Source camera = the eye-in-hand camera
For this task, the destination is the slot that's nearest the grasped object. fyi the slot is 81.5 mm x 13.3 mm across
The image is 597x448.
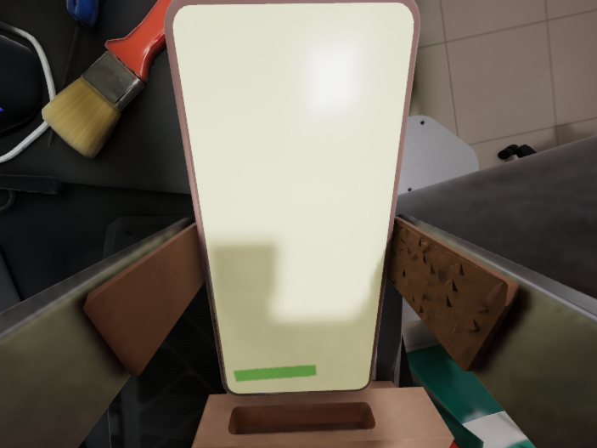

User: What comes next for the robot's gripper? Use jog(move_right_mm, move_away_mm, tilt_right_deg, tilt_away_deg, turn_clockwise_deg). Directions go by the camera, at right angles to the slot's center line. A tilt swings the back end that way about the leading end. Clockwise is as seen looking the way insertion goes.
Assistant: jog(2.7, -2.4, 1, -5, -1)
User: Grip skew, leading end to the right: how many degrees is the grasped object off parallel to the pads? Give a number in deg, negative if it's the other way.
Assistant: 0
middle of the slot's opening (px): (301, 417)
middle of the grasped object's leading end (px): (297, 388)
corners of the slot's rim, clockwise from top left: (232, 406), (368, 401), (377, 428), (226, 435)
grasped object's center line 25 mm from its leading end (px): (296, 351)
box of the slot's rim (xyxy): [226, 401, 377, 435]
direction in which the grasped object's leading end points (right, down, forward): [0.02, 0.95, 0.30]
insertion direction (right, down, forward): [0.01, 0.93, 0.38]
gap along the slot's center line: 21.1 mm
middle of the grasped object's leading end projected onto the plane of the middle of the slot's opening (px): (297, 412)
